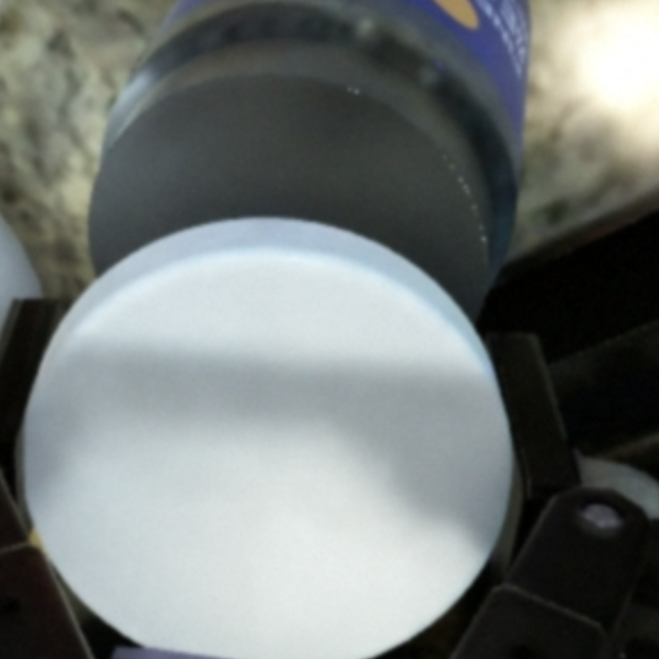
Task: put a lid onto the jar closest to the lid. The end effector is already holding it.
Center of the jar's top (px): [280, 263]
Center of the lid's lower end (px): [263, 440]
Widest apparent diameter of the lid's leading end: 469 px
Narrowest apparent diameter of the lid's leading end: 412 px
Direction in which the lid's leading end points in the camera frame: [0.08, -0.41, 0.91]
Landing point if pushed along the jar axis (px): [285, 360]
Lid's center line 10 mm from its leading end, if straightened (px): [250, 490]
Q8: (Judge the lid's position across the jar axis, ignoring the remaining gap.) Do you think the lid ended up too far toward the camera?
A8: No
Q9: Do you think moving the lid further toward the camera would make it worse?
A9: No
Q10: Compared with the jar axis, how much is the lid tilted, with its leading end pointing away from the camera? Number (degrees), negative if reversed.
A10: 15
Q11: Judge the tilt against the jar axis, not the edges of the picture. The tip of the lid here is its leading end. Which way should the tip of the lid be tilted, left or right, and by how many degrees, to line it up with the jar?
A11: Right, 7 degrees
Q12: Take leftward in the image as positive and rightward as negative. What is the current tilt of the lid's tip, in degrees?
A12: 7°
